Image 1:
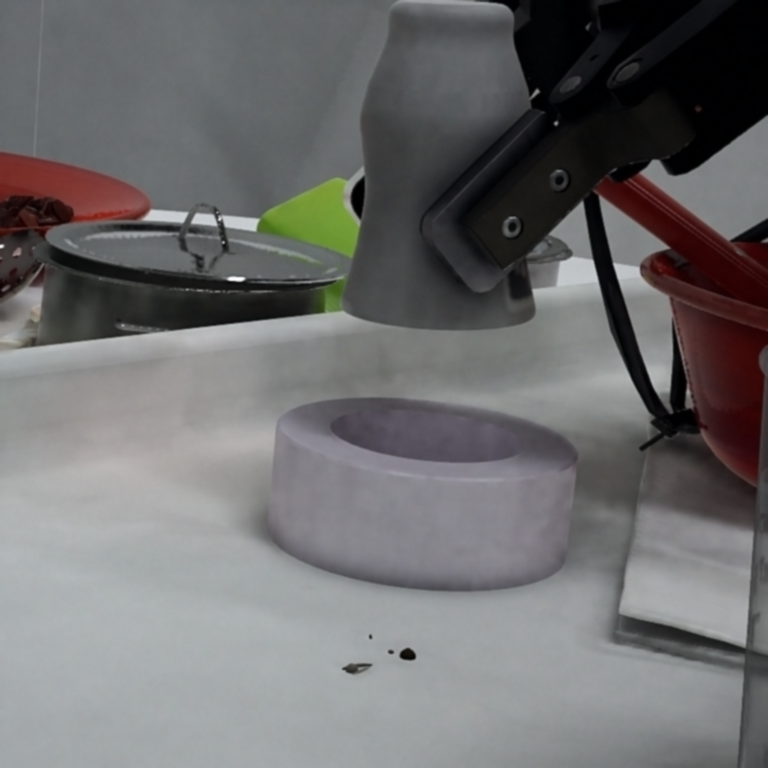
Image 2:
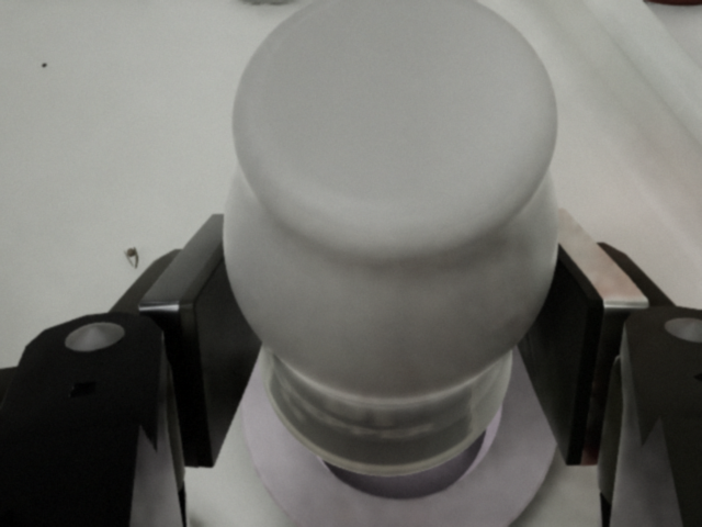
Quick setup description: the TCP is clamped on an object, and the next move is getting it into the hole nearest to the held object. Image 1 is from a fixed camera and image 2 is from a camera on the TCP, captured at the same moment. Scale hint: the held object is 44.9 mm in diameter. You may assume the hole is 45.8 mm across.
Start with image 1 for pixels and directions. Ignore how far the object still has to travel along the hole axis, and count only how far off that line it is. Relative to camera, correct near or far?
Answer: Far

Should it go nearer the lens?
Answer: No

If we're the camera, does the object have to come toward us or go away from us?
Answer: away from us

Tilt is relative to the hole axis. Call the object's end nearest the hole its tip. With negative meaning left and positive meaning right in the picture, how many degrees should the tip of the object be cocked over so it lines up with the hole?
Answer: -3.3°

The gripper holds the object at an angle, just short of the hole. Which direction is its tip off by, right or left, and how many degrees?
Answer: Right, 3.3 degrees

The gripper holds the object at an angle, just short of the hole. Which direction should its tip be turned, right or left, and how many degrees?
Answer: Left, 3.3 degrees

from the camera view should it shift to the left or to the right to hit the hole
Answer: to the right

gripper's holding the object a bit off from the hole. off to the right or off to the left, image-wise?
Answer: to the left

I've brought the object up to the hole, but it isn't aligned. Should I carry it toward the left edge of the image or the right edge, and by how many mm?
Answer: The right edge, 0.7 mm
